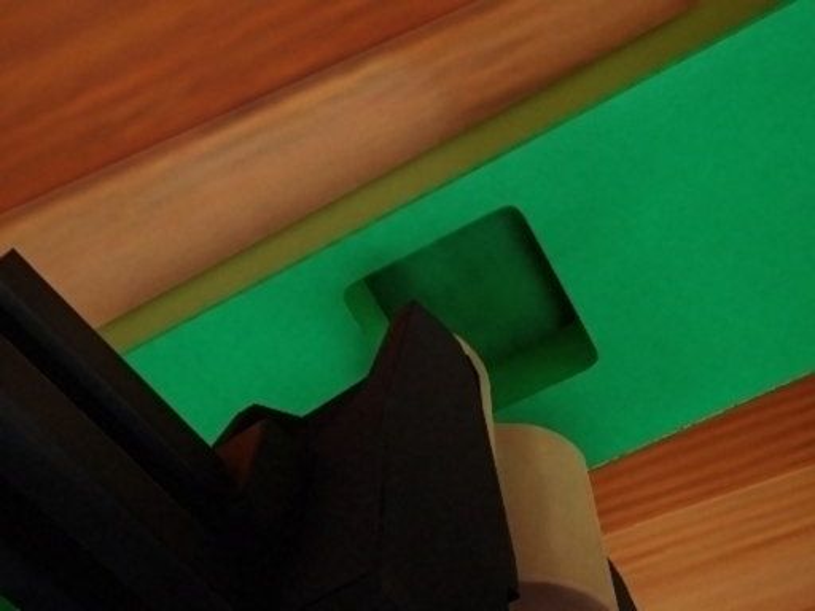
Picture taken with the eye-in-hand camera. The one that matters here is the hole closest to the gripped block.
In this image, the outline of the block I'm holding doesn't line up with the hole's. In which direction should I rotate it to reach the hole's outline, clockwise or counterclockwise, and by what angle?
Clockwise, 14°.
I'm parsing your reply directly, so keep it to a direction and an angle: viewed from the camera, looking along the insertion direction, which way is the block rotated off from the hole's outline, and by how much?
counterclockwise 14°
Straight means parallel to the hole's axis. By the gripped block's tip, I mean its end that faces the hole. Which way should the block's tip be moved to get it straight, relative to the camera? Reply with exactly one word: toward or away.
away
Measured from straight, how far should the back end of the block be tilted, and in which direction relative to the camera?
4°, toward the camera
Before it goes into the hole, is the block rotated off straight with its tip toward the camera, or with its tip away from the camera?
It's rotated with its tip toward the camera.
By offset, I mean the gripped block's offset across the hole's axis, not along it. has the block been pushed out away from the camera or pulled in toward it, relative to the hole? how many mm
pushed out away from the camera, 7.3 mm
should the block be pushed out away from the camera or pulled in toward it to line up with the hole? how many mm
pulled in toward the camera, 7.3 mm
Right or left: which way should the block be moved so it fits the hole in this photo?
right
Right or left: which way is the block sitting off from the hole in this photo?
left
